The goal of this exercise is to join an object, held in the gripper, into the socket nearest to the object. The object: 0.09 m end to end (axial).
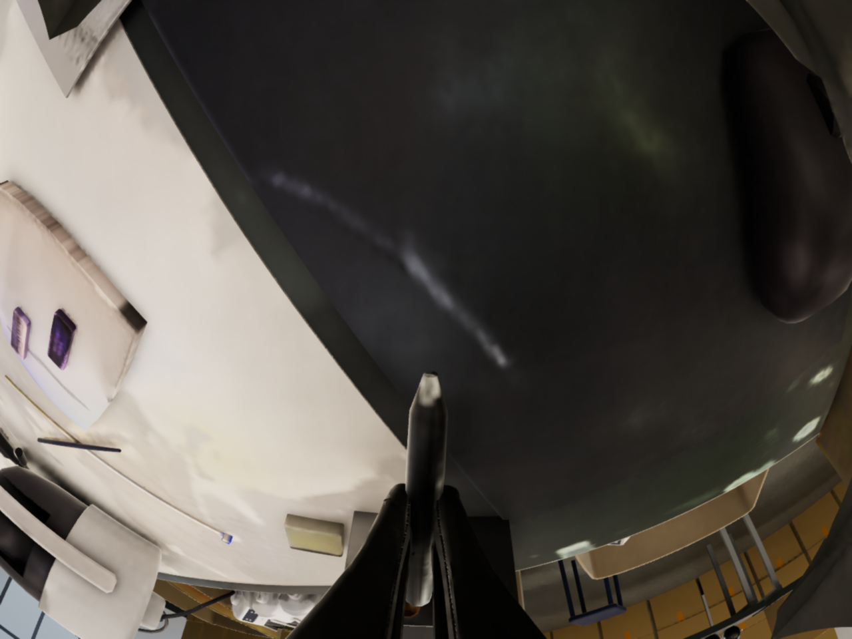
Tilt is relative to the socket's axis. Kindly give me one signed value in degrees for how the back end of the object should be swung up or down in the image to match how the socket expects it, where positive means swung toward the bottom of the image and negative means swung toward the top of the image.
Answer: +11°
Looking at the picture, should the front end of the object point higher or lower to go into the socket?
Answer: higher
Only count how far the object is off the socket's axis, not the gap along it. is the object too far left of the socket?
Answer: no
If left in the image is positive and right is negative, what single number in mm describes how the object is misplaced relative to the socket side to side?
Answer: -4 mm
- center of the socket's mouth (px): (406, 605)
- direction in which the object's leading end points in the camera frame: [-0.04, 0.94, 0.34]
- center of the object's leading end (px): (417, 595)
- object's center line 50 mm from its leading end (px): (423, 508)
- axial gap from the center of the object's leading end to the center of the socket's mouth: 0.035 m
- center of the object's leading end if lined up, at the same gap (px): (407, 581)
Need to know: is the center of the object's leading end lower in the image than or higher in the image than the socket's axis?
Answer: lower
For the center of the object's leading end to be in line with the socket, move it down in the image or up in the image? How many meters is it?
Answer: up, 0.005 m
